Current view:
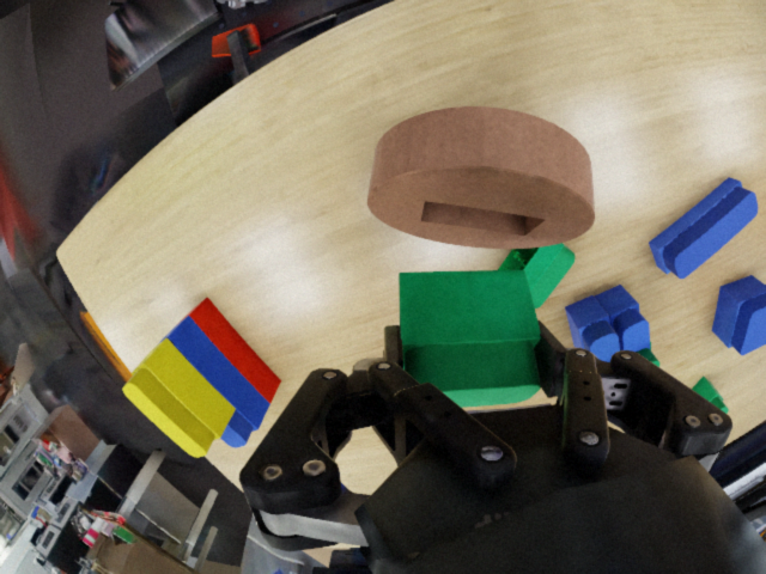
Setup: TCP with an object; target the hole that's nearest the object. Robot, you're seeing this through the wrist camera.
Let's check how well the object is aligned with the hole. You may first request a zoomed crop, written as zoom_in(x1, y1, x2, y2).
zoom_in(260, 150, 620, 510)
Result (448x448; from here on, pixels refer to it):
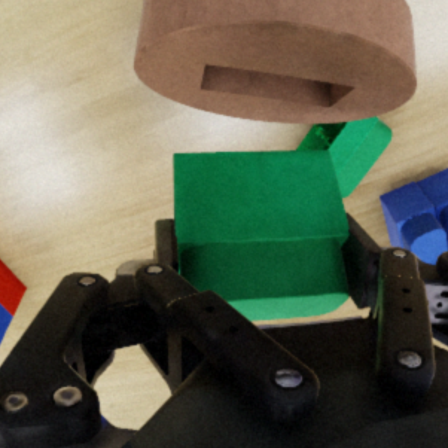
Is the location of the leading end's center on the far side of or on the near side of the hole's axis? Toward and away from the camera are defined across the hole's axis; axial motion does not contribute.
near side
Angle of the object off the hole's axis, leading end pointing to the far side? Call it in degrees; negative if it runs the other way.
26
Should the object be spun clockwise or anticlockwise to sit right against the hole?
clockwise
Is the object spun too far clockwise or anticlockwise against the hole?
anticlockwise
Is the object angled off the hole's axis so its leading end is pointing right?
no
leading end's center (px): [248, 173]
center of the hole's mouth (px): [274, 87]
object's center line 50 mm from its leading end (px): [263, 288]
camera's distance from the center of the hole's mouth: 20.2 cm
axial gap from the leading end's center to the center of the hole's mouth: 4.12 cm
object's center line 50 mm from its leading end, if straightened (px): [234, 293]
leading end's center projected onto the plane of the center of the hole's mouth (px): [256, 79]
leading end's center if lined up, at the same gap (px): [267, 177]
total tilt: 28°
